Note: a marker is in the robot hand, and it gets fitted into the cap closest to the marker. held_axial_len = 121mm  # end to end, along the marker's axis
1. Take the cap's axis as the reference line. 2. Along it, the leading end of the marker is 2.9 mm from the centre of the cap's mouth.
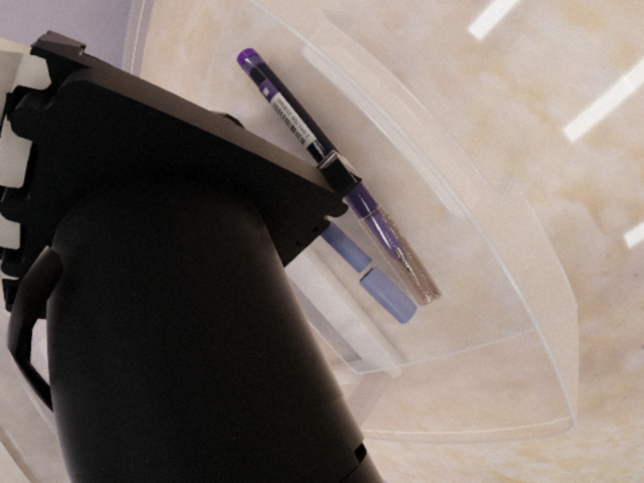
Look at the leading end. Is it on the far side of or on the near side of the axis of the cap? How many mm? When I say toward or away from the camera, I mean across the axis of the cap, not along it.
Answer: Hard to tell from this view: probably between 16.0 mm to the near side and 11.0 mm to the far side. A closer look or another angle would help.
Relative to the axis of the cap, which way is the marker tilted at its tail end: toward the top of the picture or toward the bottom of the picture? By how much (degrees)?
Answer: down, 0.2°
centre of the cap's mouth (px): (366, 274)
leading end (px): (365, 266)
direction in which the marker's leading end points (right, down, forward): [0.71, 0.69, -0.10]
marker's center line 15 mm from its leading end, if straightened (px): (343, 244)
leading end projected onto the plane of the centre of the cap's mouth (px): (370, 271)
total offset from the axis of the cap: 3.0 mm
